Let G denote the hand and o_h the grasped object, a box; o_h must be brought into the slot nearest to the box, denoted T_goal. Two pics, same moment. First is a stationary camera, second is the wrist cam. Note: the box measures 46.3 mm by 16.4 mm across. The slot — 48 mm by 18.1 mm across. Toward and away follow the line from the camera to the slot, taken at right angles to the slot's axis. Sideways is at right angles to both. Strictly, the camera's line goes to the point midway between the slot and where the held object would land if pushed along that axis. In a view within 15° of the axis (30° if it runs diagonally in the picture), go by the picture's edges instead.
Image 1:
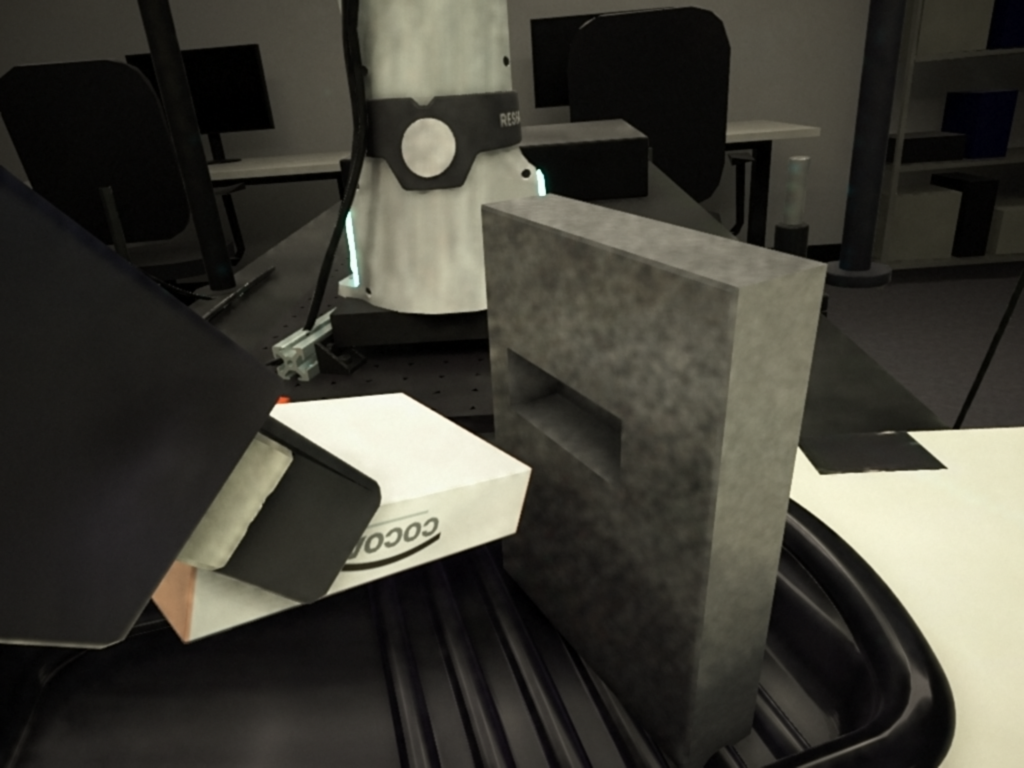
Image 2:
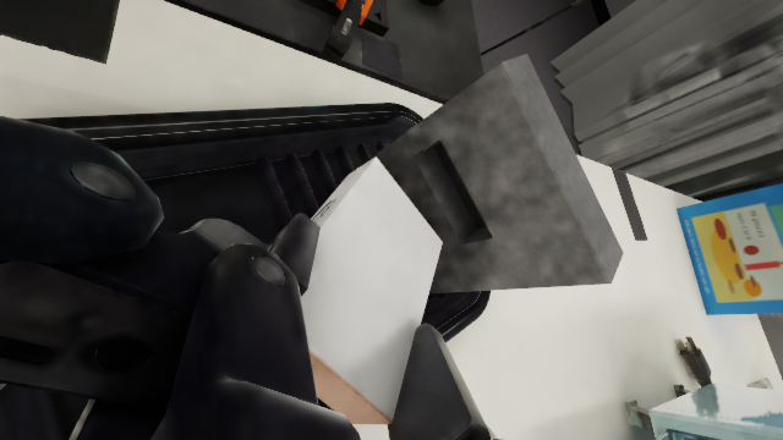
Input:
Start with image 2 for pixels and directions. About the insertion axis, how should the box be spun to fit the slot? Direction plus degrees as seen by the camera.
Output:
CCW 2°

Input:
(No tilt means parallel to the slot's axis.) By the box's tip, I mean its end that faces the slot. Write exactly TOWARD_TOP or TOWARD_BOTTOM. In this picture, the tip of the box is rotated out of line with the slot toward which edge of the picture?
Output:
TOWARD_TOP

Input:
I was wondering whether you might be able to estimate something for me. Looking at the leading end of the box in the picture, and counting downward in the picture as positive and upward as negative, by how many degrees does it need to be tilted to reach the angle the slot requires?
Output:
+18°

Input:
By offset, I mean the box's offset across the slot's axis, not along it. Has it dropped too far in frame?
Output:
No

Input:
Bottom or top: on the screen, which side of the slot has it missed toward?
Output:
top

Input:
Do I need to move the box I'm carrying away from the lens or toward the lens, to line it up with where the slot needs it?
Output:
I need to move it toward the lens.

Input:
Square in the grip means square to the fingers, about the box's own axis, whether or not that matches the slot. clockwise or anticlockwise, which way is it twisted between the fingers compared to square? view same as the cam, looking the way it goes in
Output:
clockwise

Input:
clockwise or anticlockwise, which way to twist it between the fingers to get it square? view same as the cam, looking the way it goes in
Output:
anticlockwise

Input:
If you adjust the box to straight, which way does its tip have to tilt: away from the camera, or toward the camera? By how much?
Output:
Toward the camera, 15 degrees

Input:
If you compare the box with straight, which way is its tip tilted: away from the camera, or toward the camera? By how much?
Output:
Away from the camera, 15 degrees

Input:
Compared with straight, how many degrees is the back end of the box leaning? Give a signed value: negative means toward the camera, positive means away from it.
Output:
-15°
